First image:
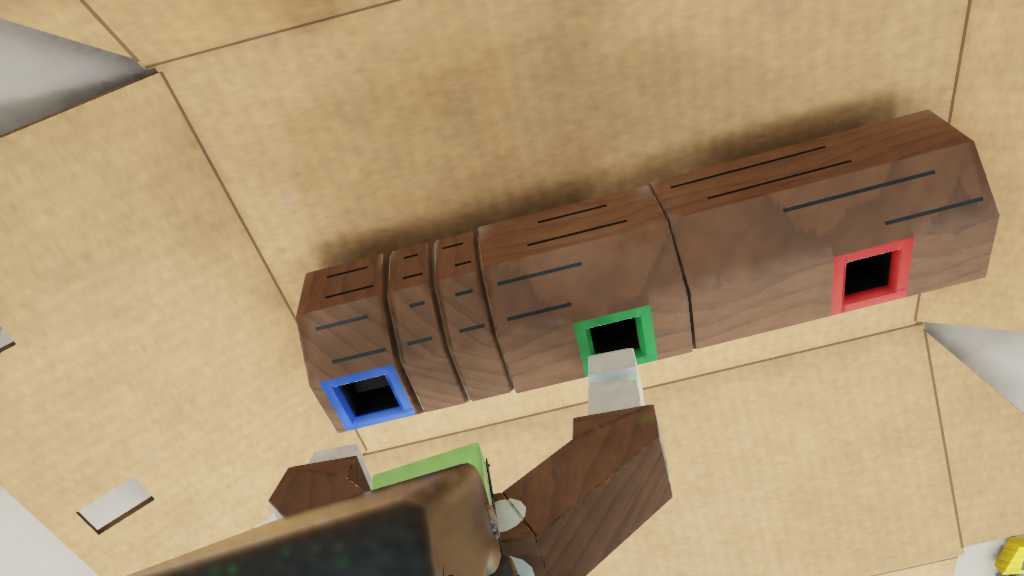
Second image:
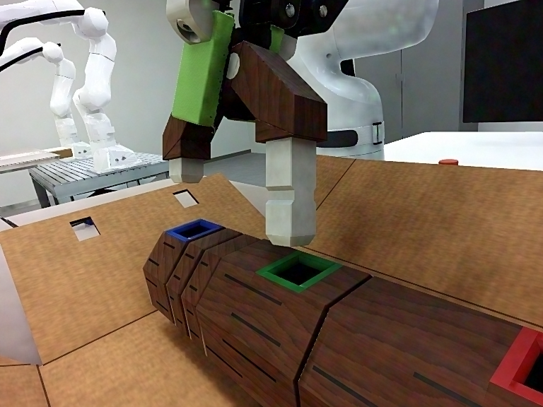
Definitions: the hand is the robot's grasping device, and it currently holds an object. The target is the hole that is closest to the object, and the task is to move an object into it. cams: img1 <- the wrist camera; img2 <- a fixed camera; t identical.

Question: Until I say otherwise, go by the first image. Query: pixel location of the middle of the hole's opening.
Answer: (616, 342)
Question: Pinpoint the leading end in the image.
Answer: (614, 365)
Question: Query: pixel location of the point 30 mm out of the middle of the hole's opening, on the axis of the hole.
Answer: (644, 424)
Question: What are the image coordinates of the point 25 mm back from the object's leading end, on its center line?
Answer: (618, 417)
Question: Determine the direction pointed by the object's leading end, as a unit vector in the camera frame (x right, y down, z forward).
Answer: [0.10, -0.39, 0.91]
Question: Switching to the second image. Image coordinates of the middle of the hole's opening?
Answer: (298, 268)
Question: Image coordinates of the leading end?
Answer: (290, 244)
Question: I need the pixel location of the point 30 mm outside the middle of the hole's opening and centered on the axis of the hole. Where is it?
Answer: (289, 181)
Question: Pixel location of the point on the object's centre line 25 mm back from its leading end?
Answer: (290, 169)
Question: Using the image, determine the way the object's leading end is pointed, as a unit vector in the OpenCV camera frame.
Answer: [0.00, 1.00, 0.01]
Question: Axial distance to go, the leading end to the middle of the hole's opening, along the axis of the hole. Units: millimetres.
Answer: 8.1 mm
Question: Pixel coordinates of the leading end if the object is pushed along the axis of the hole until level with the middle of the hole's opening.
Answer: (293, 267)
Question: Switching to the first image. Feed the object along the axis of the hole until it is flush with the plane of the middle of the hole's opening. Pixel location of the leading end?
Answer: (608, 345)
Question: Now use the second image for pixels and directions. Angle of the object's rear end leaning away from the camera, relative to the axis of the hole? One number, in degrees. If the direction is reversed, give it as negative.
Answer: +17
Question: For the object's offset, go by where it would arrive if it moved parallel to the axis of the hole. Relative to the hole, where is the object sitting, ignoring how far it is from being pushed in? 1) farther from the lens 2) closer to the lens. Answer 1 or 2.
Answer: 1
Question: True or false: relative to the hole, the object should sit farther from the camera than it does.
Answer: False
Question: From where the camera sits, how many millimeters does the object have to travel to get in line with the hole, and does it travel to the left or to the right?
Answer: 1.7 mm, to the right
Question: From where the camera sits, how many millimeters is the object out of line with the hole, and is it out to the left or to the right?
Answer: 1.7 mm, to the left
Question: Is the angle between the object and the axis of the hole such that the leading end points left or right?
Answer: Left
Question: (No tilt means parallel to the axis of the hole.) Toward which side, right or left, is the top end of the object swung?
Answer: right
